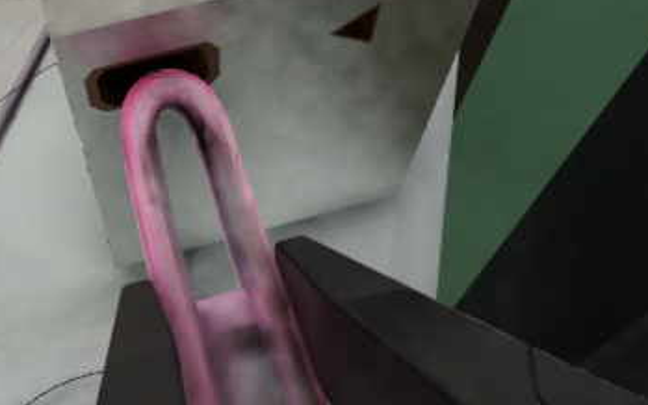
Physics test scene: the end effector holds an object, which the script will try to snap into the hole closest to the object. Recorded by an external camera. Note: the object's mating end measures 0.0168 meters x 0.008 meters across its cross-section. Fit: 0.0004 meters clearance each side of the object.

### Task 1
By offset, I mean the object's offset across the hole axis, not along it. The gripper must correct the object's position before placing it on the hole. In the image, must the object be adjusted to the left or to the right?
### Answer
To the left

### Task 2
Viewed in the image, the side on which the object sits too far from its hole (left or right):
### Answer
Right

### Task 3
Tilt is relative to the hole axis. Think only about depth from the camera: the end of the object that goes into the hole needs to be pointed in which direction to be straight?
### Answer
Away from the camera

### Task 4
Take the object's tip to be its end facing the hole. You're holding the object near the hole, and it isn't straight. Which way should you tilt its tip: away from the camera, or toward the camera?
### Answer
away

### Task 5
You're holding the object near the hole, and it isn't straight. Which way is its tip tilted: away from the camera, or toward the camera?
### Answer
toward

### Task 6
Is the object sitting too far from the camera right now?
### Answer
No
